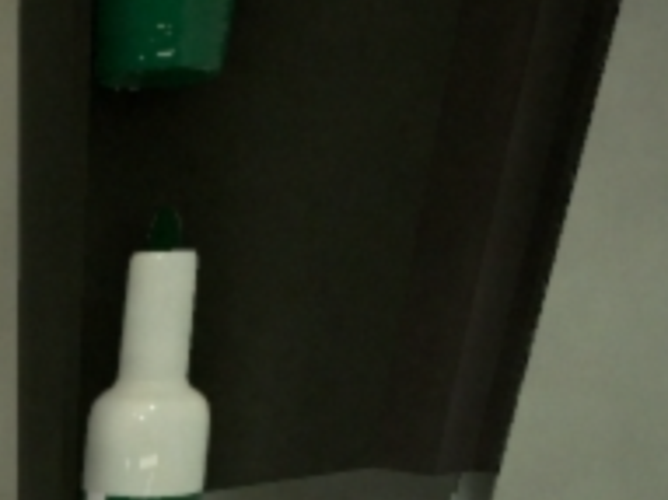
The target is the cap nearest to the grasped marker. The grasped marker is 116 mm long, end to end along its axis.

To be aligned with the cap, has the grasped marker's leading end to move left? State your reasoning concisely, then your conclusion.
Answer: Leading end at [168, 207], cap at [157, 78]
Gap along the axis ≈ 13.9 mm
Pushed straight in, it lands at [181, 72]
Its miss has a component of 23.9 px right
Scale that way ≈ 8.29 px/mm
Offset = 23.9 / 8.29 = 2.9 mm
Final answer: yes
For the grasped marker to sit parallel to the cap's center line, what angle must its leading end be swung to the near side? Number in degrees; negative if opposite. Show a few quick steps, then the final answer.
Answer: If it were straight, the grasped marker would be seen about 87° from end-on
It's seen about 86° from end-on
Its rear end leans 87 - 86 = 1° to the near side, so its leading end points to the far side
Final answer: +1
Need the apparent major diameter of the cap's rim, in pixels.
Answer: 110
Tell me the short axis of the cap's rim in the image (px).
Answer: 18
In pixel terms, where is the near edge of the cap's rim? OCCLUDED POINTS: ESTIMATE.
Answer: [157, 69]
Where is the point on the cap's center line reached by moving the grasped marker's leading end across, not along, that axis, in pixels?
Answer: [145, 209]
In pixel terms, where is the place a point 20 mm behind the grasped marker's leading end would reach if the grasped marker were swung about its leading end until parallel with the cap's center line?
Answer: [150, 375]
